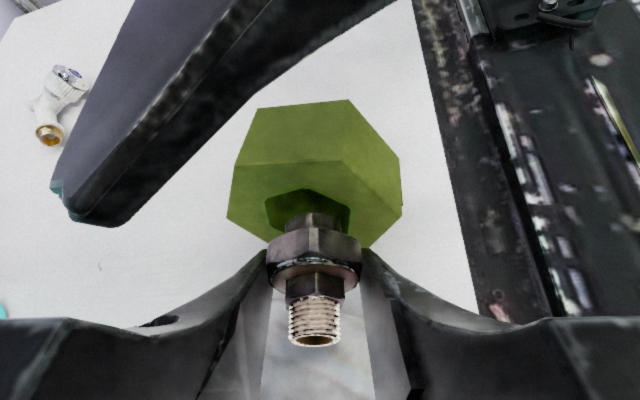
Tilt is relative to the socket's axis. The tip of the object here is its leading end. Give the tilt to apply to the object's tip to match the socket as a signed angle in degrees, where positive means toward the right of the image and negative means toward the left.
+8°
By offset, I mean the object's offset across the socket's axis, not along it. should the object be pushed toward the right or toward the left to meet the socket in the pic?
toward the left
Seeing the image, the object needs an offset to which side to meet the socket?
The left
